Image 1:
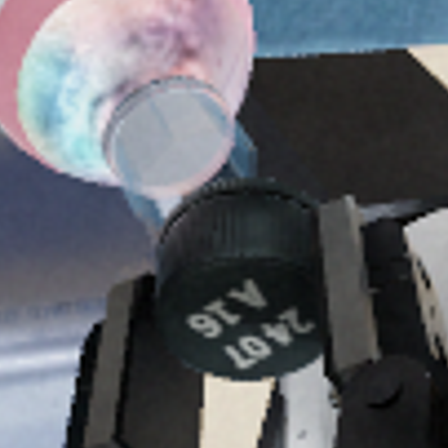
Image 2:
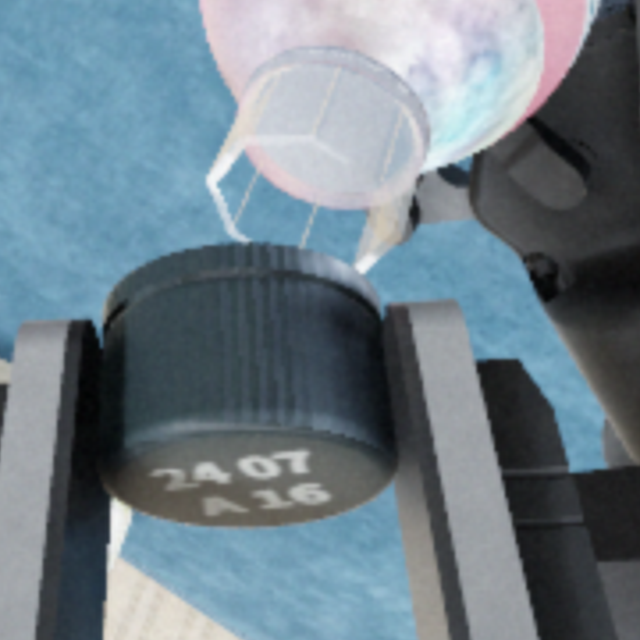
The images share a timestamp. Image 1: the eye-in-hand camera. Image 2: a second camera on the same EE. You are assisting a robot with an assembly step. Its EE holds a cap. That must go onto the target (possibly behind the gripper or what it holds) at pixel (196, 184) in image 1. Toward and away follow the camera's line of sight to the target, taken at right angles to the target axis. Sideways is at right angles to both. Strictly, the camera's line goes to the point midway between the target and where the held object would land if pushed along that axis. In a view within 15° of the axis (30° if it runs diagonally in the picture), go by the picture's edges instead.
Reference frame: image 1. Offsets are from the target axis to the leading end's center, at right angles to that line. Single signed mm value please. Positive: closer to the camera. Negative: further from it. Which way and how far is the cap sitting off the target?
-1

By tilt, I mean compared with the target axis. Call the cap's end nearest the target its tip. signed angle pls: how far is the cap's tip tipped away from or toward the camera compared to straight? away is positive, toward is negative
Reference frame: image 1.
+10°

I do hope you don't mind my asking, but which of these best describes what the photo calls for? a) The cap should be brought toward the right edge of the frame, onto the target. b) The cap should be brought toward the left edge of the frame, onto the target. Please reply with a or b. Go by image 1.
b

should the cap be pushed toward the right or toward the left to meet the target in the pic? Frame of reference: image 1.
toward the left

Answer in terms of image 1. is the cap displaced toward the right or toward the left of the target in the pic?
toward the right

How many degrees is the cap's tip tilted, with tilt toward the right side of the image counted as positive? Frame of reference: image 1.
20°
